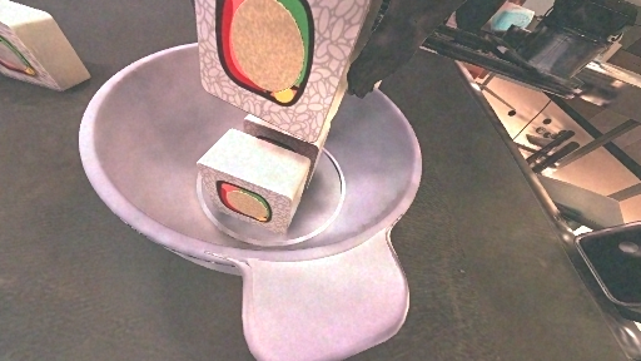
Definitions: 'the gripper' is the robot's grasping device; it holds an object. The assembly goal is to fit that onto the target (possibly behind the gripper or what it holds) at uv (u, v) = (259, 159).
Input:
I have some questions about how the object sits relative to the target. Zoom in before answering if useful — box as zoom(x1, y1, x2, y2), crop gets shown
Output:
zoom(70, 0, 400, 330)
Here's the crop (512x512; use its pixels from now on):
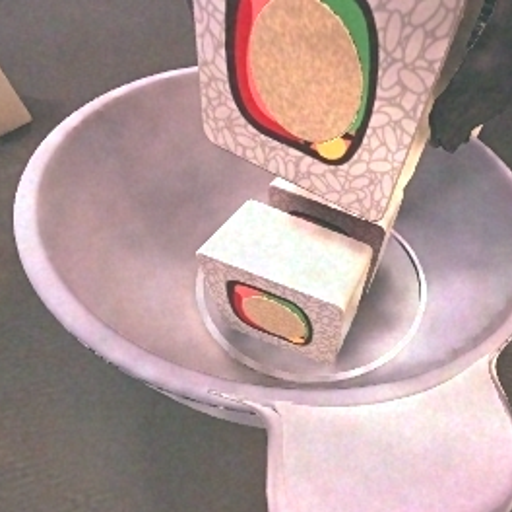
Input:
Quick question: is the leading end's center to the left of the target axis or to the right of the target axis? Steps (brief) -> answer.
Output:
Leading end at (323, 206), target at (292, 247)
Gap along the axis ≈ 2.1 mm
Pushed straight on, it lands at (323, 212)
Its miss has a component of 29.1 px to the right
Scale that way ≈ 3.92 px/mm
Offset = 29.1 / 3.92 = 7.4 mm
=> Right
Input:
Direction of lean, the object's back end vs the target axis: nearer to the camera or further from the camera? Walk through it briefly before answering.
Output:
If it were straight, the object would be seen about 50° from end-on
It's seen about 56° from end-on
Its back end leans 56 - 50 = 6° further from the camera, so its leading end points nearer to the camera
=> Further
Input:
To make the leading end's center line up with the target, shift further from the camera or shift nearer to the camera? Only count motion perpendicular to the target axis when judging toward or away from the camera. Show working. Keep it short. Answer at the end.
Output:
Leading end at (323, 206), target at (292, 247)
Gap along the axis ≈ 2.1 mm
Pushed straight on, it lands at (323, 212)
Its miss has a component of 37.5 px further from the camera
Scale that way ≈ 2.69 px/mm
Offset = 37.5 / 2.69 = 13.9 mm
=> Nearer
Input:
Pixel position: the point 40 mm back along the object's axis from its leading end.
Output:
(361, 29)
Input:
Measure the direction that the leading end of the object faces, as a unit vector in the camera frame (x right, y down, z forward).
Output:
[-0.32, 0.66, 0.68]
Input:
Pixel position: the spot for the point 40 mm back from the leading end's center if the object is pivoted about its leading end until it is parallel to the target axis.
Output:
(337, 27)
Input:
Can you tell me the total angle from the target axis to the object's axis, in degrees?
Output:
9 deg
